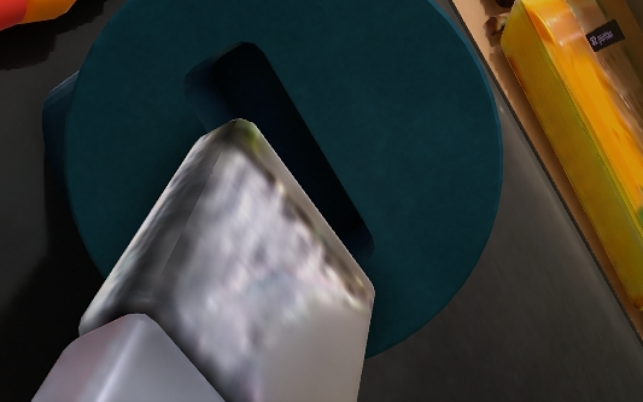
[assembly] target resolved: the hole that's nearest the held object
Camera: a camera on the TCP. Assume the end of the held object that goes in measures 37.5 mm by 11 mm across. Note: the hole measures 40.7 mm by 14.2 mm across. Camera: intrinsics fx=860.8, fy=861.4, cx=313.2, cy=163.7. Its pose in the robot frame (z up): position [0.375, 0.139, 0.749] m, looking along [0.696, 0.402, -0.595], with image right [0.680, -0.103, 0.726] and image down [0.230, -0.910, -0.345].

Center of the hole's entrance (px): (279, 167)
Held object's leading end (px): (291, 214)
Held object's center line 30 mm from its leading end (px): (246, 342)
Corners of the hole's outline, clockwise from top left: (174, 78), (251, 31), (382, 254), (306, 295)
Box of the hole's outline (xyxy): [174, 31, 382, 295]
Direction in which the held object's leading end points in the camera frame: [0.17, -0.48, 0.86]
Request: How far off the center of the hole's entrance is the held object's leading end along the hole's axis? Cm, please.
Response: Unclear from nearly end-on: probably 0.1 to 1.6 cm. A side view would help.
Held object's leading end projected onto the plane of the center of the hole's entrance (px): (294, 208)
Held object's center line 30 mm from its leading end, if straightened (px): (269, 275)
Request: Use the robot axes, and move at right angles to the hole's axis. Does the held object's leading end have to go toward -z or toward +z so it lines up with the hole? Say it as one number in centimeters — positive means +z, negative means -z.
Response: 0.1
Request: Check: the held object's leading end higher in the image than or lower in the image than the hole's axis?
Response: Lower
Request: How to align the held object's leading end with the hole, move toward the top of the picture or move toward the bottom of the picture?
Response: Up
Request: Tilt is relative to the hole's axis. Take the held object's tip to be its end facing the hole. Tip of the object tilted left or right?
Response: Right
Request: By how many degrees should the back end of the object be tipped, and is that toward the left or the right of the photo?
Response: 6.2°, toward the right.
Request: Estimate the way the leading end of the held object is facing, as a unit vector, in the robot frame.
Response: [0.60, 0.76, -0.23]
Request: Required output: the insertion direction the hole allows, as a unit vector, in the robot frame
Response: [0.68, 0.56, -0.47]
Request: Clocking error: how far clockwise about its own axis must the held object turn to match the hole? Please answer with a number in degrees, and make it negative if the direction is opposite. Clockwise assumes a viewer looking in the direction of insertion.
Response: 1.3
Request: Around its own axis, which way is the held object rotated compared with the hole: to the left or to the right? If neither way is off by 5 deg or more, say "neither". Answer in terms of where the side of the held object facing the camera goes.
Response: neither
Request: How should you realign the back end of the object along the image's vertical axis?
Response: Tilt it up
